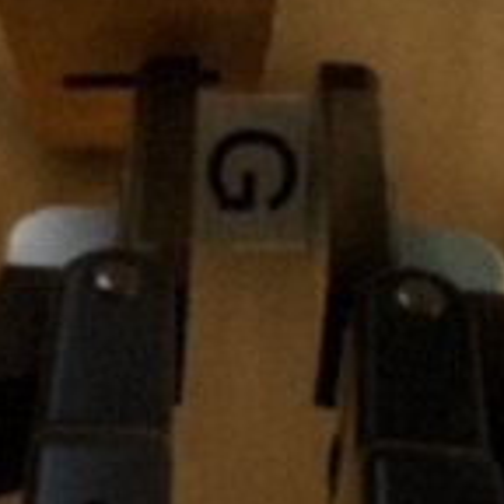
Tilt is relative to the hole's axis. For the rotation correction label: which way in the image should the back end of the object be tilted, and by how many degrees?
Right, 4°

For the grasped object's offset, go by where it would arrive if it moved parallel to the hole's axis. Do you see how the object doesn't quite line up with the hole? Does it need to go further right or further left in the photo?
It needs to go further left.

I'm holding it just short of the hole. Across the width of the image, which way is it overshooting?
To the right.

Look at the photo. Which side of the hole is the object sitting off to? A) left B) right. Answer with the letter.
B

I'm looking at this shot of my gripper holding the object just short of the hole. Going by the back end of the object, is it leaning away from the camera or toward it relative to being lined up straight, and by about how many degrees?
Away from the camera, 15°

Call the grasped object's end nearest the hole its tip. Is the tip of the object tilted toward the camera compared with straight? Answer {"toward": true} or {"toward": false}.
{"toward": true}
